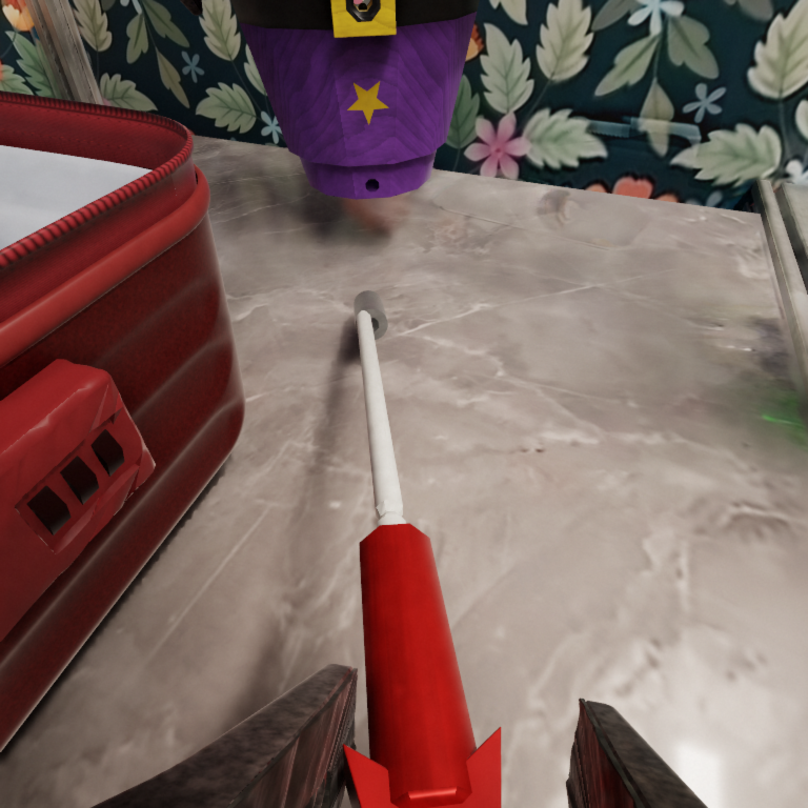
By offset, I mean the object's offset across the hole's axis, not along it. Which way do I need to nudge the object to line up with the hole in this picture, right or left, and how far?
Right, 3.1 mm

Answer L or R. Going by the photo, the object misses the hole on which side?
L

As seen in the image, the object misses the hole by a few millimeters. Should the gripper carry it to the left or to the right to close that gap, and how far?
To the right, 3.1 mm

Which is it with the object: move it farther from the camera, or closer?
Move it farther from the camera, 7.1 mm.

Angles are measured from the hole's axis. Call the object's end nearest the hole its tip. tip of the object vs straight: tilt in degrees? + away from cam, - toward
-3°

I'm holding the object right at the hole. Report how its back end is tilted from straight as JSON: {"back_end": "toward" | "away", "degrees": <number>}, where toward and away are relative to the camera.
{"back_end": "away", "degrees": 3}

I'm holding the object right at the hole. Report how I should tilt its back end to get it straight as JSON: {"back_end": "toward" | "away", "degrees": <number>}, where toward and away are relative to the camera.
{"back_end": "toward", "degrees": 3}
